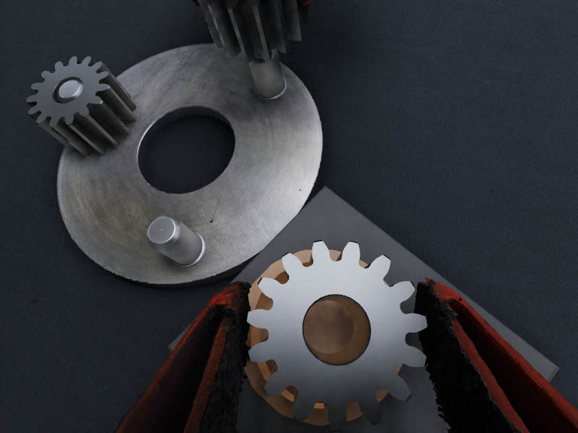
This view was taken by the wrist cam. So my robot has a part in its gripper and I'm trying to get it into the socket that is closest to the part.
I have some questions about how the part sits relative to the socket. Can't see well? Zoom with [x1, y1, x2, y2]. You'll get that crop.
[130, 103, 460, 433]
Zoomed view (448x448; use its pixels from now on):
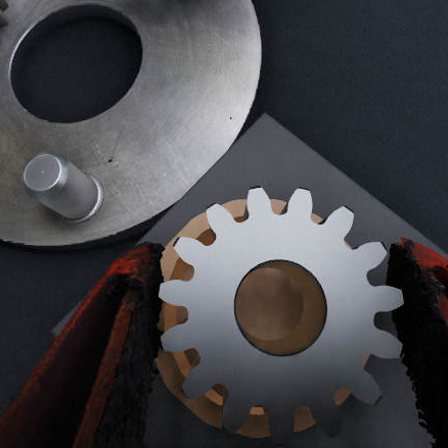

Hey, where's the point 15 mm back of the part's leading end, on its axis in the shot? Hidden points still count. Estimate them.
(274, 305)

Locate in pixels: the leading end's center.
(268, 303)

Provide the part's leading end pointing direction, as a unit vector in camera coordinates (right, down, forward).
[0.02, 0.27, 0.96]

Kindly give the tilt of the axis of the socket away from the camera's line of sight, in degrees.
5

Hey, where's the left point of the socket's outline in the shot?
(162, 308)

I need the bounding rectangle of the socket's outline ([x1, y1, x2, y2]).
[164, 216, 352, 413]

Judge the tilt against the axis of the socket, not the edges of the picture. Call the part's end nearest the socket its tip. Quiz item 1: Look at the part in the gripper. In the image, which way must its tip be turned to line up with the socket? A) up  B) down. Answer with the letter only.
B

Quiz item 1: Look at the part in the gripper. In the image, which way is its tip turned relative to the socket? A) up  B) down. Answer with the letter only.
A

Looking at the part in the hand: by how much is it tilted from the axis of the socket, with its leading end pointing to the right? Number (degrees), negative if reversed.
-6

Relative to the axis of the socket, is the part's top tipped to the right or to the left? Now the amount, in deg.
6 degrees right

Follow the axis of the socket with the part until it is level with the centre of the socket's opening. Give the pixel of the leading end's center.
(270, 308)

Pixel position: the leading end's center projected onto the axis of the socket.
(252, 302)

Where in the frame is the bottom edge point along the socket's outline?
(259, 414)

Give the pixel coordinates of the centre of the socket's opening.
(256, 307)
